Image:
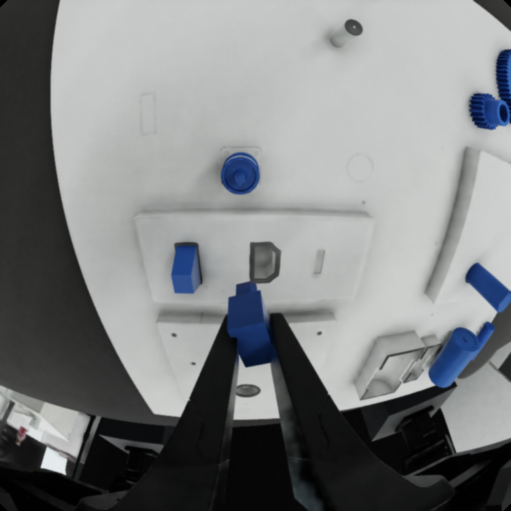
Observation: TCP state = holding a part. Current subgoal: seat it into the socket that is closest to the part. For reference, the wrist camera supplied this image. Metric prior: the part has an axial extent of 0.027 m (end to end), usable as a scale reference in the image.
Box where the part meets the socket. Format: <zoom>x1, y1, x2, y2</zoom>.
<zoom>210, 210, 350, 350</zoom>
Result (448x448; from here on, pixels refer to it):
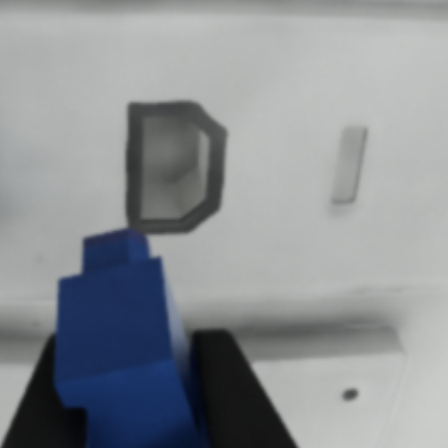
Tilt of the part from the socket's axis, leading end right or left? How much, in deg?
0.6° left
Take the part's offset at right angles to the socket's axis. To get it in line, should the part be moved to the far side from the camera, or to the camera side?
To the camera side, 3 mm.
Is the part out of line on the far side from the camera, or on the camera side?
On the far side from the camera, 3 mm.
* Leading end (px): (129, 281)
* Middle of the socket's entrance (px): (175, 171)
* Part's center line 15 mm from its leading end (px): (135, 361)
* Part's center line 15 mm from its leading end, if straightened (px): (133, 361)
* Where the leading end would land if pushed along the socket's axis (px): (125, 192)
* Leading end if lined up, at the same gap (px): (188, 258)
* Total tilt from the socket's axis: 0.6°
